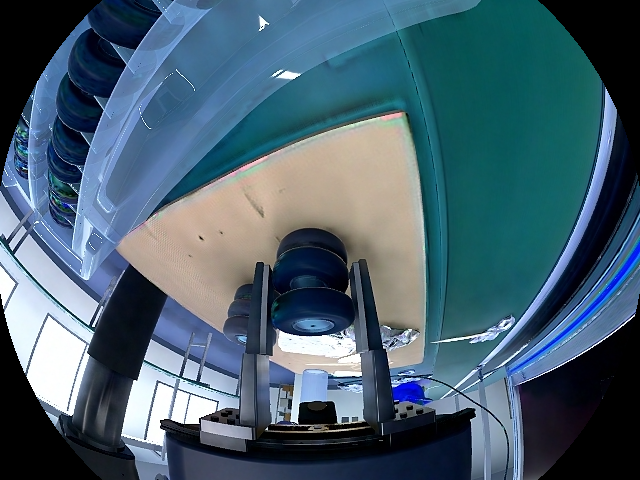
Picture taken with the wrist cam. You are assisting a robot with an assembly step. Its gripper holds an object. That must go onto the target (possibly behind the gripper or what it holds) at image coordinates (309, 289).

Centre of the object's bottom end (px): (312, 302)
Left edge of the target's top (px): (274, 285)
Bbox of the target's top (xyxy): [274, 268, 344, 306]
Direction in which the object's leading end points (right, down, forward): [-0.05, -0.76, 0.65]
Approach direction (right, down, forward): [0.06, -0.71, 0.71]
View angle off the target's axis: 58.0 degrees
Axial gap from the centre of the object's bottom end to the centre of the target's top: 7 mm
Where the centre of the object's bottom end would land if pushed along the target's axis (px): (313, 291)
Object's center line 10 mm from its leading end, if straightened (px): (311, 319)
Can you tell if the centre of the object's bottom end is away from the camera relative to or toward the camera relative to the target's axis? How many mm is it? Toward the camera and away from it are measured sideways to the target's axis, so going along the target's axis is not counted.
1 mm away
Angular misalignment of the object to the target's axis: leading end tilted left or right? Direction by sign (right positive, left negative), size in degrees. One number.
-6.6
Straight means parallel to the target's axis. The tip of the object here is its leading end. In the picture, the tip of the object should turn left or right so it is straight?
right
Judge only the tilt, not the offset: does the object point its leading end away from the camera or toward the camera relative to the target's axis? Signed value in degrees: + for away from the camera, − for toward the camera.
-4.2
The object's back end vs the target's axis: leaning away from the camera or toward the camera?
Away
